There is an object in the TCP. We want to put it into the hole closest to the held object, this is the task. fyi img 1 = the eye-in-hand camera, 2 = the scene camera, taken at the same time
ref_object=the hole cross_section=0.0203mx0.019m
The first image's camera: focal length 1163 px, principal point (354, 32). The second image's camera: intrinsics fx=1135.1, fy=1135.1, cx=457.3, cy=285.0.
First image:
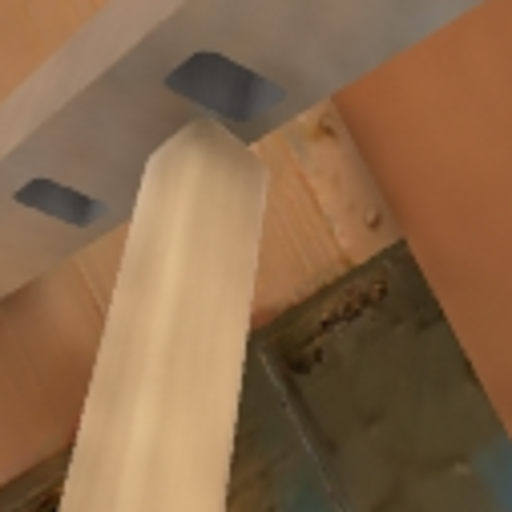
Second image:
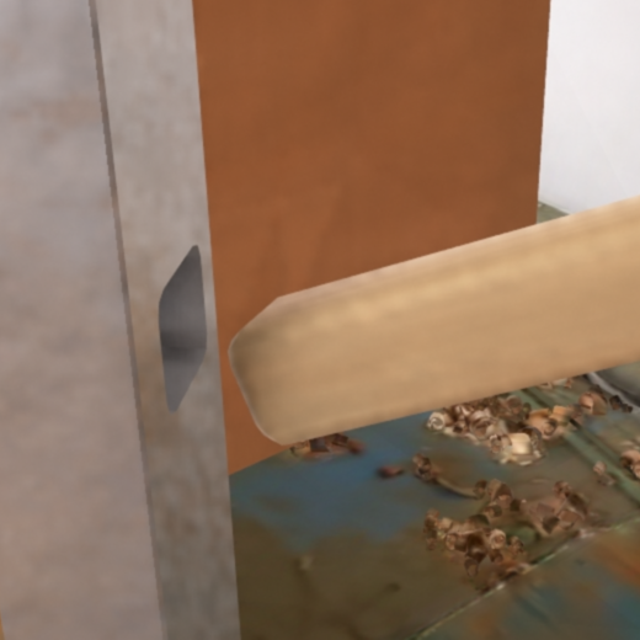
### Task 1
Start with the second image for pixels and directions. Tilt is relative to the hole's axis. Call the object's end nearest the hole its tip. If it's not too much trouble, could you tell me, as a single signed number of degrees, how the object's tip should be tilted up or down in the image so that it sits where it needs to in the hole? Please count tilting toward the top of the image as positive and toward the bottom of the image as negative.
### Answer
+16°
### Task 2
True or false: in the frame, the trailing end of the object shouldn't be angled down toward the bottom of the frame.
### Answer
False
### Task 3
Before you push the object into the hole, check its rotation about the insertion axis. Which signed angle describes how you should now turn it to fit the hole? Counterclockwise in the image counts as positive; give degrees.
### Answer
+8°
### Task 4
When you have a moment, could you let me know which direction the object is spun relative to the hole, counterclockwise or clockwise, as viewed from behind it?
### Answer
Clockwise
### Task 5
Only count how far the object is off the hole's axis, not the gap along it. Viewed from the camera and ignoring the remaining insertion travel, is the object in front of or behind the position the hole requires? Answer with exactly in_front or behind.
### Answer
behind
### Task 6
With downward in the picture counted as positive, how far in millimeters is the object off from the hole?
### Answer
+6 mm
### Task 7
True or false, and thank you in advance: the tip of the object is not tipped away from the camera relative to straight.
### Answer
False
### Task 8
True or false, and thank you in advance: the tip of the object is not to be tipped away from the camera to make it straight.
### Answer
True
